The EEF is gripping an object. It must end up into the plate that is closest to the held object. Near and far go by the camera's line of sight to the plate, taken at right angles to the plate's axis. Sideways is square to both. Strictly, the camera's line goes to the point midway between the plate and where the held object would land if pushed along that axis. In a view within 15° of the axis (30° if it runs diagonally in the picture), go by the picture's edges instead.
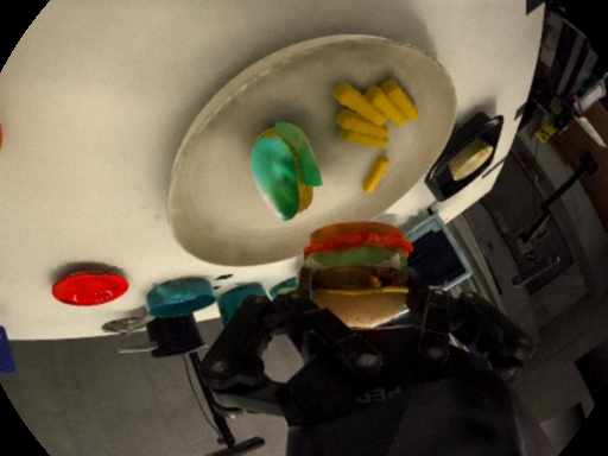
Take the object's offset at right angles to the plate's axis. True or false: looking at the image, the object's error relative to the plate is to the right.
False

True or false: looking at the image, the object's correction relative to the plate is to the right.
True

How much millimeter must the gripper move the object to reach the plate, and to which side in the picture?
2.1 mm to the right

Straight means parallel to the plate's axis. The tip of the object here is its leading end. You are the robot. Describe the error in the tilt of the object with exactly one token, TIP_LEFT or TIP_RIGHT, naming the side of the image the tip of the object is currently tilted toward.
TIP_RIGHT

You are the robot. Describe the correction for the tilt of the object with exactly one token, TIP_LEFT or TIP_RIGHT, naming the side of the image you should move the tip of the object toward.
TIP_LEFT
